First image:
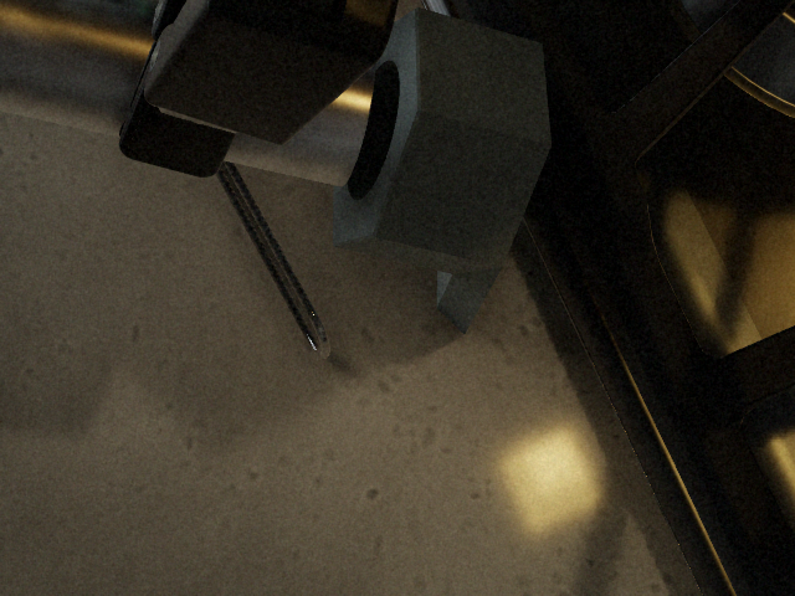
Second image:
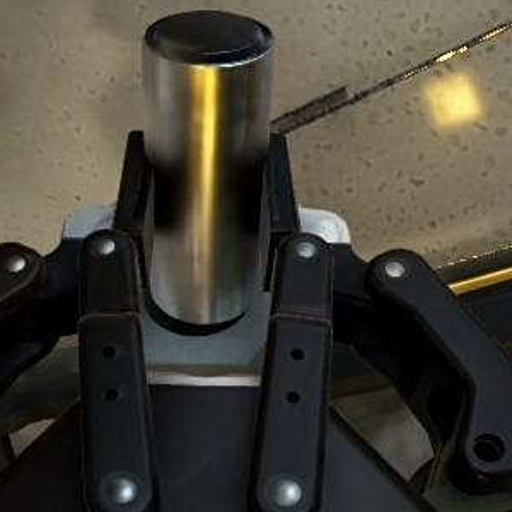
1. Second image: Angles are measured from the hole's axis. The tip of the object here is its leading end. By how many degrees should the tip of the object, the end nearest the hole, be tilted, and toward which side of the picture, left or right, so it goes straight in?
4° to the right
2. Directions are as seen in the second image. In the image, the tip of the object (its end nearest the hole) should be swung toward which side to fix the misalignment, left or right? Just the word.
right
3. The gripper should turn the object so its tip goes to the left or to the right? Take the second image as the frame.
So the tip goes to the right.
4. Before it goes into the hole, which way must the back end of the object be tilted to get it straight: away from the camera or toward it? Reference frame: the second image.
The back end must be tilted 5° toward the camera.
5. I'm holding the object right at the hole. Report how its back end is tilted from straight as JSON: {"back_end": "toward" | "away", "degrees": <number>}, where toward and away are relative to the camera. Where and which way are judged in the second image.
{"back_end": "away", "degrees": 5}
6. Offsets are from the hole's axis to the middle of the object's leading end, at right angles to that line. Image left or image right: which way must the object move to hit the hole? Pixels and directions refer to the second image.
Image left
